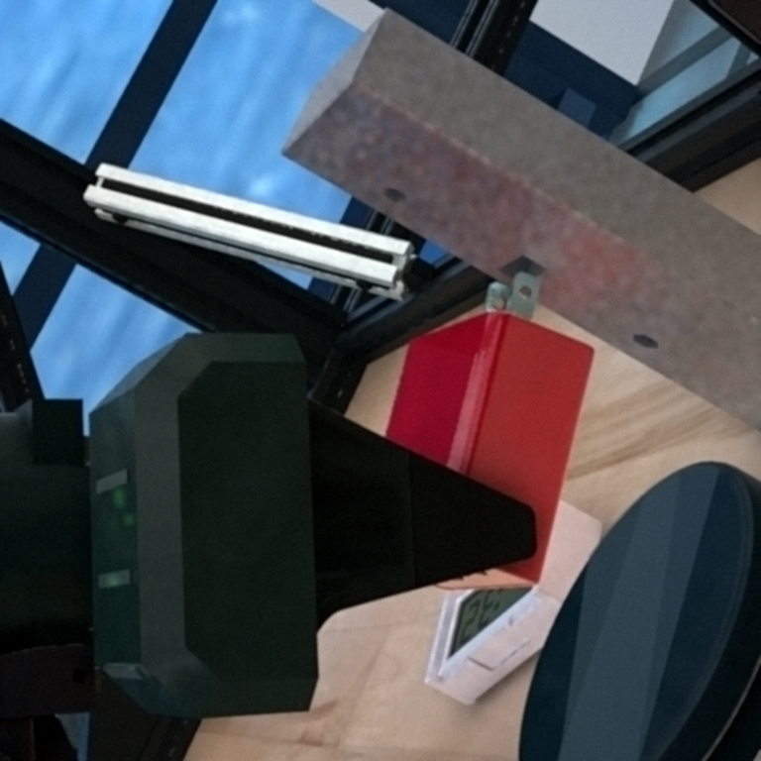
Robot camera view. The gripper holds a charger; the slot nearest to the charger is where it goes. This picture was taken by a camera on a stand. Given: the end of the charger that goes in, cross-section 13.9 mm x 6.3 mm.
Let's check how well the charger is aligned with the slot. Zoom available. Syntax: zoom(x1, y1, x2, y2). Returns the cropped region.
zoom(330, 150, 650, 470)
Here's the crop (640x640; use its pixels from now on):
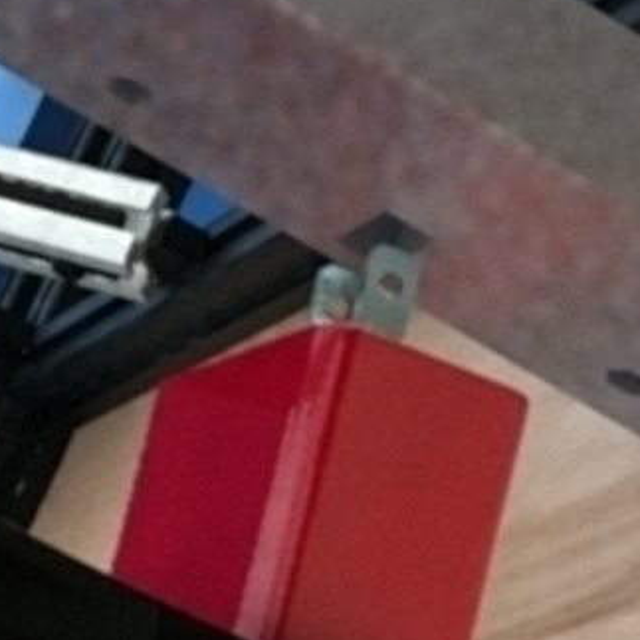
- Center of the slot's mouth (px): (385, 240)
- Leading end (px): (371, 261)
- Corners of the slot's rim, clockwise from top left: (334, 240), (386, 210), (438, 240), (384, 269)
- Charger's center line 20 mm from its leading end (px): (330, 422)
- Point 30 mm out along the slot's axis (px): (287, 463)
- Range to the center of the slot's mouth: 41.0 cm
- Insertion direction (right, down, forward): [0.40, -0.86, 0.31]
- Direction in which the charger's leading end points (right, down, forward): [0.25, -0.93, 0.25]
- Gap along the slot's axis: 3.2 mm
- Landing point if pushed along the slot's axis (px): (381, 238)

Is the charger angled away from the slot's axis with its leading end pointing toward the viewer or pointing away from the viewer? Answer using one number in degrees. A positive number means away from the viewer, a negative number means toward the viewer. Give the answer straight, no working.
-4

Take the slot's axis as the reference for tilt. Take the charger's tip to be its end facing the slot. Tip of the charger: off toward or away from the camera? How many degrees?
Toward, 4°

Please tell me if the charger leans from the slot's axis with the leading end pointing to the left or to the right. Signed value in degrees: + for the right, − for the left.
-9

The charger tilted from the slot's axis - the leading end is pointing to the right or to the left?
Left

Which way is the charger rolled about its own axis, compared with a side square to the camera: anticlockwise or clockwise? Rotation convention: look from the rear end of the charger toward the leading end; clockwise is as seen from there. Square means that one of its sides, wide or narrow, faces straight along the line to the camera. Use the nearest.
Clockwise

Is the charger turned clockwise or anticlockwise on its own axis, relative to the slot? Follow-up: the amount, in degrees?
4 degrees clockwise

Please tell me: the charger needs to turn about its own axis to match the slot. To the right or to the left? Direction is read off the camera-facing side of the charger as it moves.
Left
